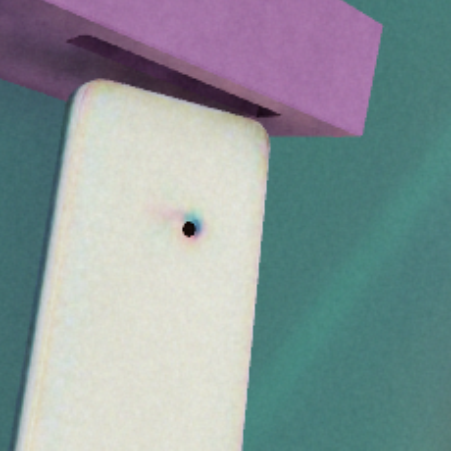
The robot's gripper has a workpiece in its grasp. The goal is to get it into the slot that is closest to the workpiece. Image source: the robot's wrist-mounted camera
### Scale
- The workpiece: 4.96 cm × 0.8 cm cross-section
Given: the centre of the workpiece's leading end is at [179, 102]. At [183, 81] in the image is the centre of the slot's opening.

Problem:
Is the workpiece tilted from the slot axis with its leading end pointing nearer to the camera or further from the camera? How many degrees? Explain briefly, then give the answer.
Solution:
If it were straight, the workpiece would be seen about 78° from end-on
It's seen about 76° from end-on
Its tail end leans 78 - 76 = 2° nearer to the camera, so its leading end points further from the camera
=> 2° further

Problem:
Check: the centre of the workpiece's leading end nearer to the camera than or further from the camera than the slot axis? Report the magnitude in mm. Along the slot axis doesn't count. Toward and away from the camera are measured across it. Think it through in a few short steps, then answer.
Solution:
Leading end at [179, 102], slot at [183, 81]
Gap along the axis ≈ 2.9 mm
Pushed straight in, it lands at [182, 89]
Its miss has a component of 8.4 px further from the camera
Scale that way ≈ 1.1 px/mm
Offset = 8.4 / 1.1 = 7.6 mm
=> 7.6 mm further

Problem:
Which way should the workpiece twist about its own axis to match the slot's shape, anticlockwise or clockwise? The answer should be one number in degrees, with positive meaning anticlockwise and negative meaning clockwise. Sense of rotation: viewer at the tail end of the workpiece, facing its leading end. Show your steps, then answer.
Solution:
Across its leading end, its midline runs from [86, 76] to [257, 123]
Matched to the slot, that would run from [89, 75] to [253, 124]
So it's rolled about 4° anticlockwise
=> -4

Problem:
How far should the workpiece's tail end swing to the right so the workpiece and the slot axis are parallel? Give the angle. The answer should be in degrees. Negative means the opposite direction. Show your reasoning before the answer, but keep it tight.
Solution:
Leading end at [179, 102]
50 mm back along its center line: [150, 332]
If it were straight, that would be at [125, 326]
The difference has a component of 24.8 px to the right
At about 4.75 px/mm, that's 24.8 / 4.75 = 5.2 mm
Its tail end leans asin(5.2 / 50) = 6° that way, so its leading end points to the left
=> -6
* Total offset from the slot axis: 7.6 mm
